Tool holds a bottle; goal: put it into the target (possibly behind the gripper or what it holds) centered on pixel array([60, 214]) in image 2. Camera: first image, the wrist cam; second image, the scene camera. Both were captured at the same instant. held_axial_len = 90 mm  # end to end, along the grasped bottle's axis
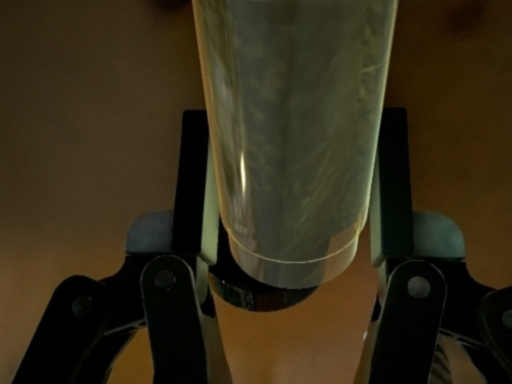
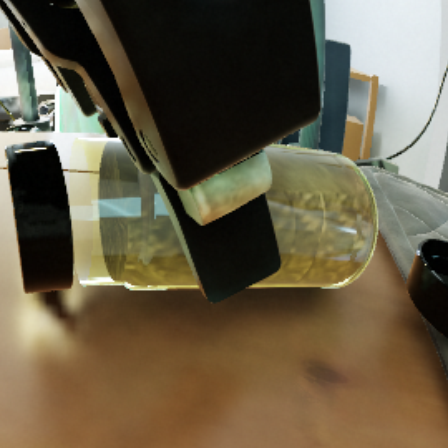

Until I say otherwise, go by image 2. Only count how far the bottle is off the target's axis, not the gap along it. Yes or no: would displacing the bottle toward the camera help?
No
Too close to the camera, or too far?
Too close.
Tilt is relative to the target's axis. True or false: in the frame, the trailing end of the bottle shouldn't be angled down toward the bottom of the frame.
True
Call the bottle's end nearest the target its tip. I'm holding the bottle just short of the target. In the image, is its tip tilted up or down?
Up
